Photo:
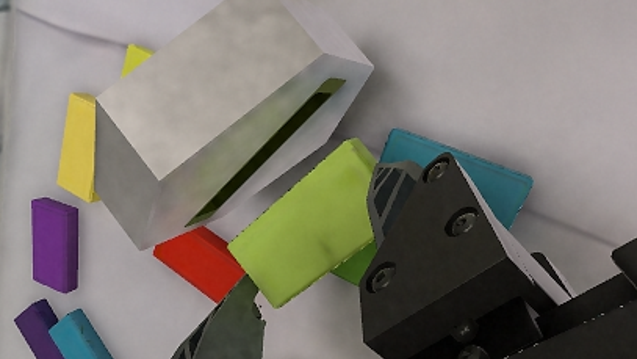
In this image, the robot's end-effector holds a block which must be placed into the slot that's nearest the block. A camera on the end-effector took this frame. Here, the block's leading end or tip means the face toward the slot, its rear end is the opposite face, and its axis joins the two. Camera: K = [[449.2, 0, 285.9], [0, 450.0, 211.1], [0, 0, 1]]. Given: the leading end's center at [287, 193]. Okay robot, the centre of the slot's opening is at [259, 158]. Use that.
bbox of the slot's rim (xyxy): [193, 92, 333, 218]
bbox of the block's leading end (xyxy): [224, 135, 357, 246]
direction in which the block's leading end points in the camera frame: [-0.62, -0.78, 0.08]
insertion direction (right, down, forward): [-0.62, -0.78, 0.10]
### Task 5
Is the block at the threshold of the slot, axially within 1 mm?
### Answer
no
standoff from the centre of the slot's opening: 15 mm
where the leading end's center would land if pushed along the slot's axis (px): [260, 160]
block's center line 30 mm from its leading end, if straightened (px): [341, 260]
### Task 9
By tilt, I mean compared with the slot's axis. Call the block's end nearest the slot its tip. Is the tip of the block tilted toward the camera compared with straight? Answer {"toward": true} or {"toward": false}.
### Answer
{"toward": true}
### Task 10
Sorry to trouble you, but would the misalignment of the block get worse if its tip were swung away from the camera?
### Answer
No
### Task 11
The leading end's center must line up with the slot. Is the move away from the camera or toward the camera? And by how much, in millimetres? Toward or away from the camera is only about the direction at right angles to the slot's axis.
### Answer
Can't tell exactly from this view: somewhere between 11 mm toward and 0 mm. I'd look again from closer, or from another side.
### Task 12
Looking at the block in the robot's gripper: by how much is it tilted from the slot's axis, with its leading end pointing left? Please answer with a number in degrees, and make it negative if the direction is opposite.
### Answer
0
